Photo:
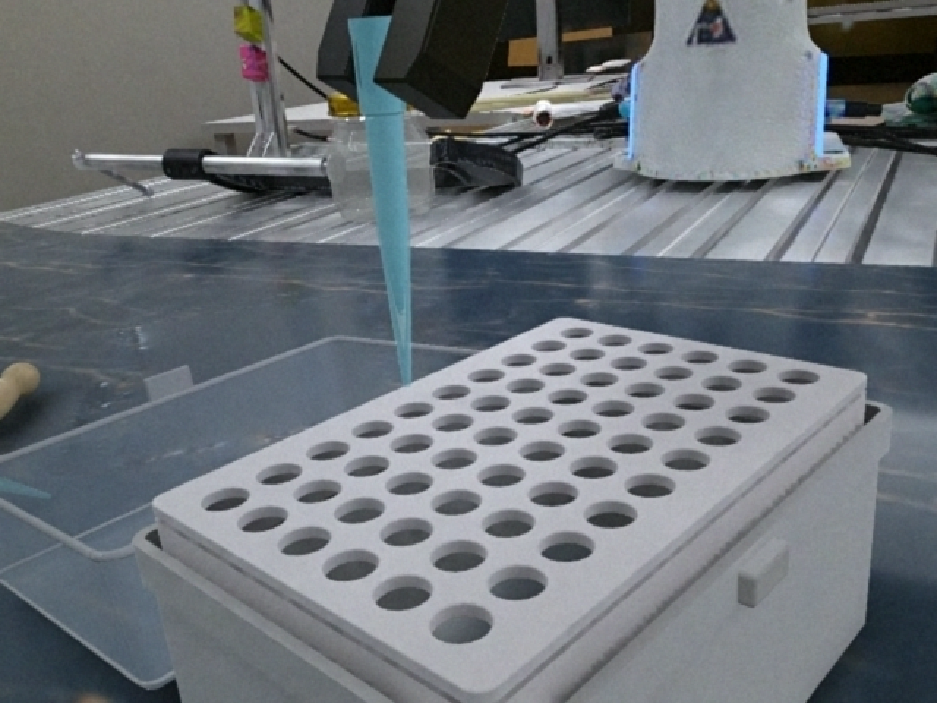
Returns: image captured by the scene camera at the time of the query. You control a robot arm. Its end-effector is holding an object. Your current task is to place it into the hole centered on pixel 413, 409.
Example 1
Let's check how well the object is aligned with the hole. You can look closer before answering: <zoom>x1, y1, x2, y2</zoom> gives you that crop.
<zoom>320, 250, 520, 450</zoom>
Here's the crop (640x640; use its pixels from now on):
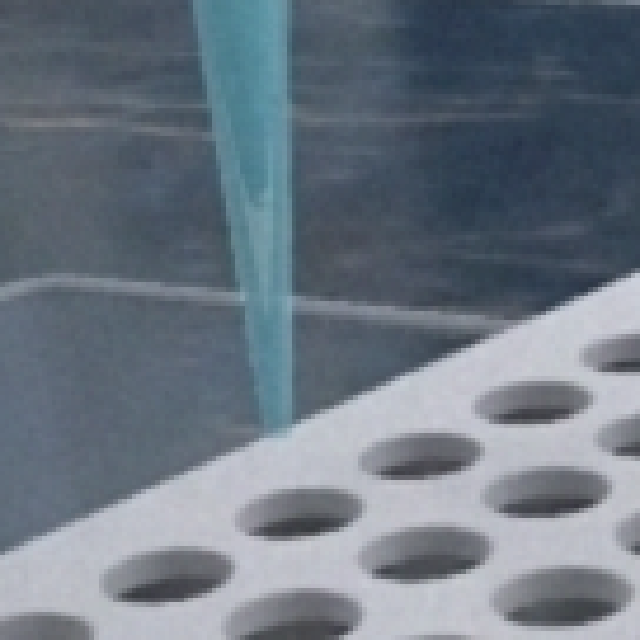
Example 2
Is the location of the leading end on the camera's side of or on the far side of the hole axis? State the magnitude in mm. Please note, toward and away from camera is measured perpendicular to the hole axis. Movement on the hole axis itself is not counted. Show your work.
Leading end at (278, 433), hole at (298, 511)
Gap along the axis ≈ 2.2 mm
Pushed straight in, it lands at (281, 465)
Its miss has a component of 47.6 px away from the camera
Scale that way ≈ 6.24 px/mm
Offset = 47.6 / 6.24 = 7.6 mm
Final answer: 7.6 mm to the far side
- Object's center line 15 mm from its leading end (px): (257, 204)
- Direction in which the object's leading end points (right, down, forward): [0.06, 0.94, 0.33]
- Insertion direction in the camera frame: [0.08, 0.94, 0.34]
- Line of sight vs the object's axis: 69°
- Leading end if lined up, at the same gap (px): (295, 478)
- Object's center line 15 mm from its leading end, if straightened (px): (252, 204)
